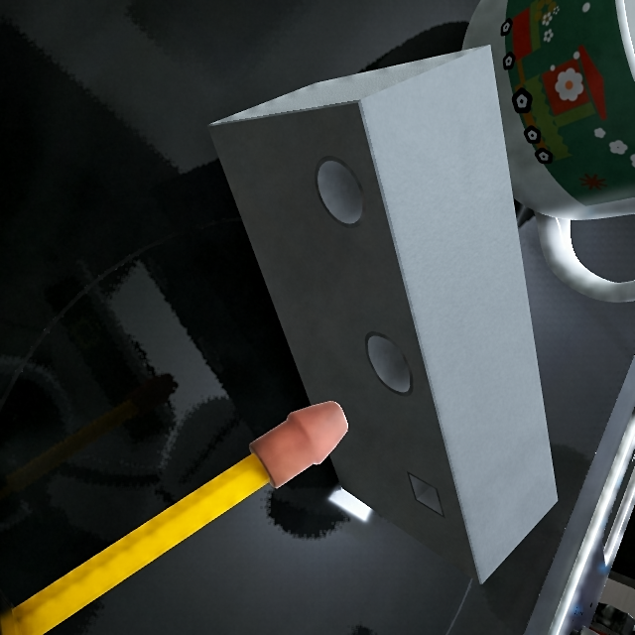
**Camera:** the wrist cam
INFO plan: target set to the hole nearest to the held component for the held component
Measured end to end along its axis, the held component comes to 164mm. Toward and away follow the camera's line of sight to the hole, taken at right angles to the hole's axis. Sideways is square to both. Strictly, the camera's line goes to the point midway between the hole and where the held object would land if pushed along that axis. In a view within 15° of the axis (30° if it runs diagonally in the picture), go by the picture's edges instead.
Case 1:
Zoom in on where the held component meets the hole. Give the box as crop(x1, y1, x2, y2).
crop(110, 295, 450, 635)
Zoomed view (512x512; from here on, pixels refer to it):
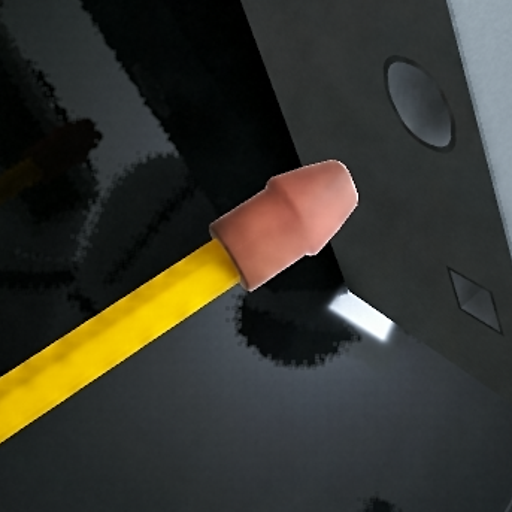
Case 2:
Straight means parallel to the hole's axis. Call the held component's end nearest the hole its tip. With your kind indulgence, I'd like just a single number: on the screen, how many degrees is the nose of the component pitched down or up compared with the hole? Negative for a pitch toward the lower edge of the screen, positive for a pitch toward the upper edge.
-3°
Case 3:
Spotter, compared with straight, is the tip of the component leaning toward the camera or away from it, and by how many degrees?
Toward the camera, 8°
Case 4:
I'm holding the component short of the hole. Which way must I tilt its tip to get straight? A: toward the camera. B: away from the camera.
B
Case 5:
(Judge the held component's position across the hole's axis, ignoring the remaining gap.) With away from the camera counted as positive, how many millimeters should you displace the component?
2.7 mm
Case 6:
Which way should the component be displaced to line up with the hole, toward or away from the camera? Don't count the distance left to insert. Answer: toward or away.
away
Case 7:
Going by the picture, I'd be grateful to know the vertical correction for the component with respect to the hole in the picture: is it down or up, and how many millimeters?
Up, 2.9 mm
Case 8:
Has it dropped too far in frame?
Yes
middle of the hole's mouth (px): (418, 104)
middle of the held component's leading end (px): (348, 179)
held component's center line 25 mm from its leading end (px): (213, 269)
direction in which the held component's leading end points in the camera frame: [0.82, -0.48, 0.32]
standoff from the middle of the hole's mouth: 20.0 mm
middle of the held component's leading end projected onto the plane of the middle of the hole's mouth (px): (435, 113)
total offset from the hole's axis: 4.0 mm
